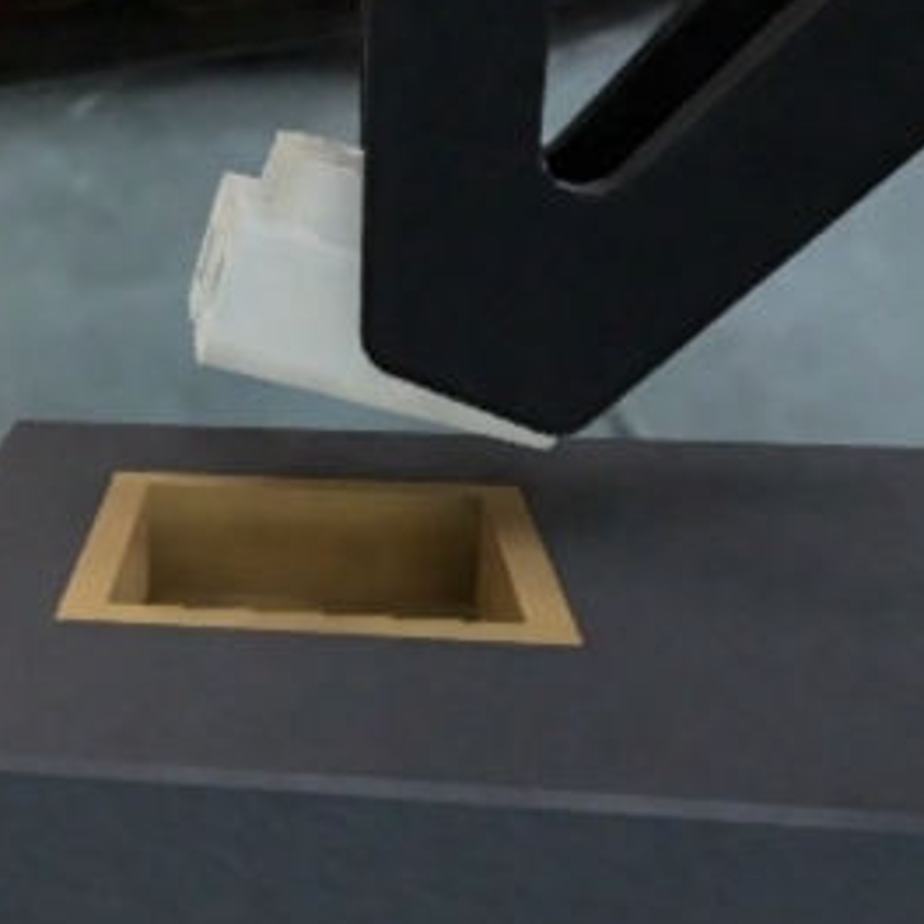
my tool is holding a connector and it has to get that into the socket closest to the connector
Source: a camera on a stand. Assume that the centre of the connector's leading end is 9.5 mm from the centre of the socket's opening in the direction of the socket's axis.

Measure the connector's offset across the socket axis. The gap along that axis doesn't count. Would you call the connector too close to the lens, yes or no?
No
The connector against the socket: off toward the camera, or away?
away
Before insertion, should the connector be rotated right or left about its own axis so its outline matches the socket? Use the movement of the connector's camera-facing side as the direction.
left
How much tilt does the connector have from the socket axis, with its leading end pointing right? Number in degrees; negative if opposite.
-15
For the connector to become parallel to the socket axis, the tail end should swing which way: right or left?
left
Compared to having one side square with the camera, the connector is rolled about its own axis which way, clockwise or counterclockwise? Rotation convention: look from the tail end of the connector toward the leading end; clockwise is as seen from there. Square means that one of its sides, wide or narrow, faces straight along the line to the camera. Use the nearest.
counterclockwise
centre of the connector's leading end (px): x=352, y=370
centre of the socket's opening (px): x=312, y=544
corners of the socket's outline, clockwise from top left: x=147, y=483, x=483, y=496, x=526, y=624, x=106, y=603
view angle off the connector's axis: 77 degrees
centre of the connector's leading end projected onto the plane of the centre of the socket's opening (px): x=347, y=495
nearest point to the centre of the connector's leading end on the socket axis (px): x=316, y=409
